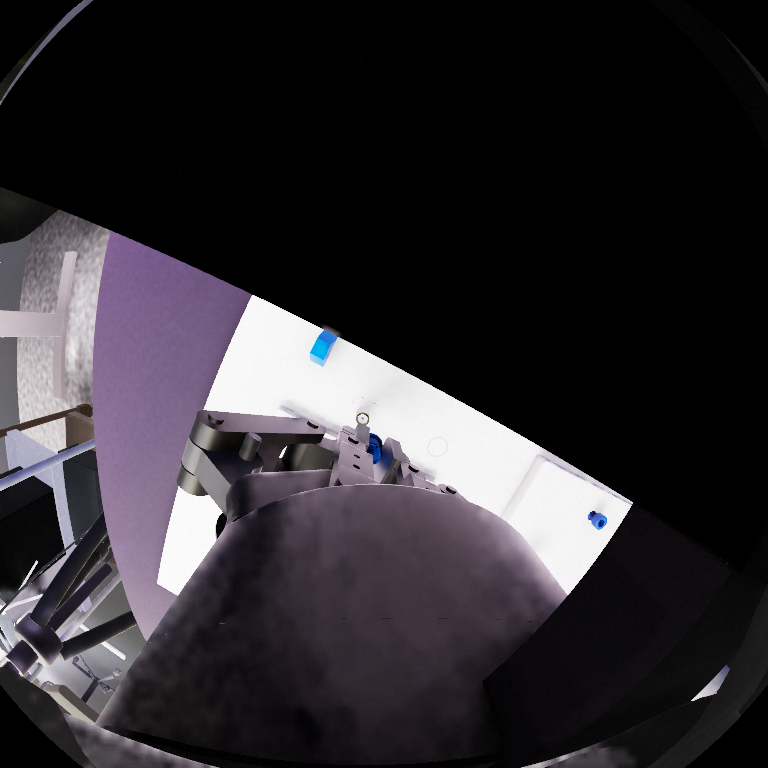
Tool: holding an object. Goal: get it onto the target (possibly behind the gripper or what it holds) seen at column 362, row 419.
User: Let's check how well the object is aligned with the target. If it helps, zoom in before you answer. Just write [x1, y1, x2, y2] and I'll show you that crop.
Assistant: [340, 390, 440, 490]
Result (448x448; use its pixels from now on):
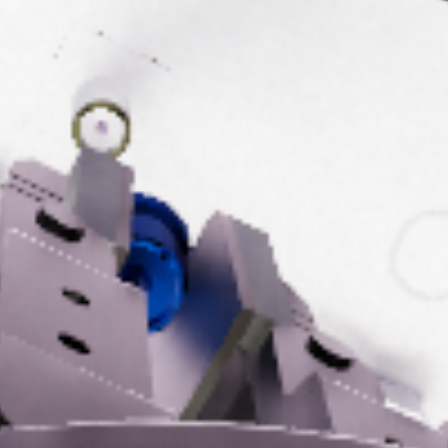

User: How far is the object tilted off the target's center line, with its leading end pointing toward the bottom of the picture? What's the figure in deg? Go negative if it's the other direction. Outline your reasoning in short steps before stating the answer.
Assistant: Leading end at (137,242)
10 mm back along its center line: (134,271)
If it were straight, that would be at (138,267)
The difference has a component of 4.5 px toward the bottom of the picture
At about 7.76 px/mm, that's 4.5 / 7.76 = 0.6 mm
Its rear end leans asin(0.6 / 10) = 3° that way, so its leading end points toward the top of the picture
Answer: -3

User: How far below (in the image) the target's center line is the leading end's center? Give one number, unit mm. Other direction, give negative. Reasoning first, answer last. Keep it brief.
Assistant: Leading end at (137,242), target at (101,132)
Gap along the axis ≈ 12.7 mm
Pushed straight on, it lands at (135,214)
Its miss has a component of 83.0 px toward the bottom of the picture
Scale that way ≈ 7.14 px/mm
Offset = 83.0 / 7.14 = 11.6 mm
Answer: 11.6

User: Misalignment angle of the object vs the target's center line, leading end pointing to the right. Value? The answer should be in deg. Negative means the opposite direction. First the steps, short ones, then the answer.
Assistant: Leading end at (137,242)
10 mm back along its center line: (134,271)
If it were straight, that would be at (138,267)
The difference has a component of 4.0 px to the left
At about 8.23 px/mm, that's 4.0 / 8.23 = 0.5 mm
Its rear end leans asin(0.5 / 10) = 3° that way, so its leading end points to the right
Answer: 3
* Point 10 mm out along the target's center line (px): (100,149)
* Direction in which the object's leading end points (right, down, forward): [-0.01, -0.18, 0.98]
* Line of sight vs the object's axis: 21 degrees
